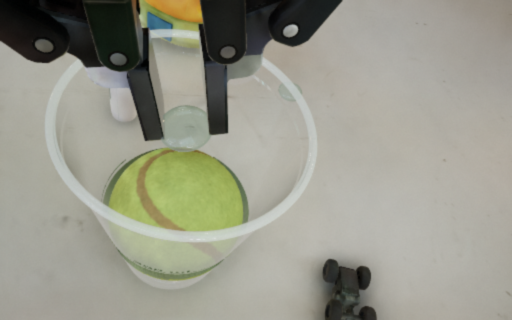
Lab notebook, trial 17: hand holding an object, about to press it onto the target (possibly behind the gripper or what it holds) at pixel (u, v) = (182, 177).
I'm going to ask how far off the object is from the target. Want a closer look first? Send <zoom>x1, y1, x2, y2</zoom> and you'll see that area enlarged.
<zoom>120, 70, 250, 200</zoom>
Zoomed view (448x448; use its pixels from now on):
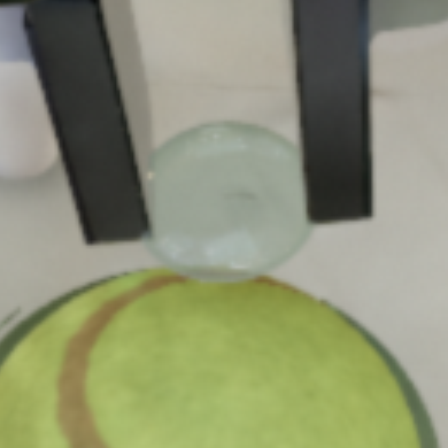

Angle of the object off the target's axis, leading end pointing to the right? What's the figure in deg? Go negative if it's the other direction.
9.7

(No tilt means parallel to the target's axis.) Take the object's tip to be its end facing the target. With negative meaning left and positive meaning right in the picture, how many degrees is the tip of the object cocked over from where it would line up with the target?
9.7°

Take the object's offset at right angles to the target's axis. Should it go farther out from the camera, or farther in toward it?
Farther in toward the camera, 3.4 mm.

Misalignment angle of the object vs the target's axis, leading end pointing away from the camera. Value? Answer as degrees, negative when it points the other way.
3.3

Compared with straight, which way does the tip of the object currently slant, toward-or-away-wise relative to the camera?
Away from the camera

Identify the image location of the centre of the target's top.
(215, 369)

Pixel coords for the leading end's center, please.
(228, 216)

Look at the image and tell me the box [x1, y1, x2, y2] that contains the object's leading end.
[138, 147, 317, 290]

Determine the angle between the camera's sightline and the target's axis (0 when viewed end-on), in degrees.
32.9°

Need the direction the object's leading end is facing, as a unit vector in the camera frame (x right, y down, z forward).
[-0.05, 0.54, 0.84]

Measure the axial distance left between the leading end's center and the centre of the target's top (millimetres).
26.5 mm

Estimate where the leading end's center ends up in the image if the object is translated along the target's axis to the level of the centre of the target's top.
(210, 346)

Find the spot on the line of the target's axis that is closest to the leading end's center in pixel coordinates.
(234, 241)
